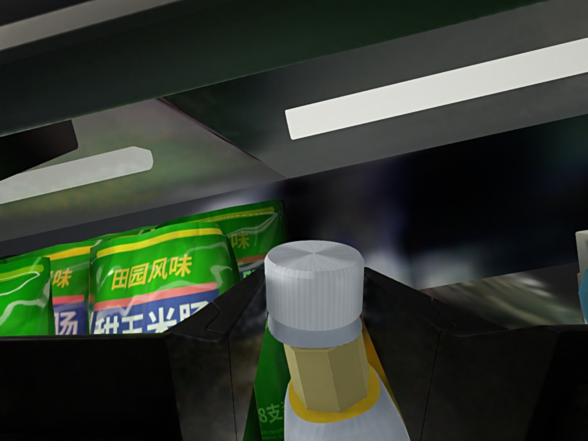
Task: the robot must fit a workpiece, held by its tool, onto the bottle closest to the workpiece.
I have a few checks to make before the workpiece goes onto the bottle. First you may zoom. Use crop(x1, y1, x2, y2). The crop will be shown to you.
crop(220, 230, 380, 390)
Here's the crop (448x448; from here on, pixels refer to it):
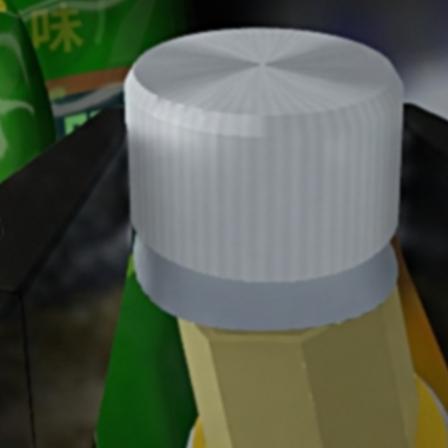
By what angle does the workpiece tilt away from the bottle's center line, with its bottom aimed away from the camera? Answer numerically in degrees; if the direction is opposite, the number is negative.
7
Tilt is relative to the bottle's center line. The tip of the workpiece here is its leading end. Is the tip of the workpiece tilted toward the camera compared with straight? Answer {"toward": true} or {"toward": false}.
{"toward": false}
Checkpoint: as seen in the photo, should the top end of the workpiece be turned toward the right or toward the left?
left
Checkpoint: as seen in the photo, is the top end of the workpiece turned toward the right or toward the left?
right
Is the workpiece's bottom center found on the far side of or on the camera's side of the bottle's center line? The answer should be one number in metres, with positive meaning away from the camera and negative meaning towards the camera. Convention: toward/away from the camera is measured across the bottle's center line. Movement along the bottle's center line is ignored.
-0.0002
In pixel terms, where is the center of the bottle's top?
[283, 277]
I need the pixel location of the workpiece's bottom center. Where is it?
[262, 243]
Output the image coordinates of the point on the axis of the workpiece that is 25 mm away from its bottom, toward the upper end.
[262, 74]
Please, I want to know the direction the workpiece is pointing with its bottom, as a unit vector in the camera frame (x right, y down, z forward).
[0.01, 0.98, 0.21]
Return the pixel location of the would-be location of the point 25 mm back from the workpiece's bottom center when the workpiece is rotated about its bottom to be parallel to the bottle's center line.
[225, 72]
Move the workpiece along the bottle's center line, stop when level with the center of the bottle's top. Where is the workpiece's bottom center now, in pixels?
[269, 281]
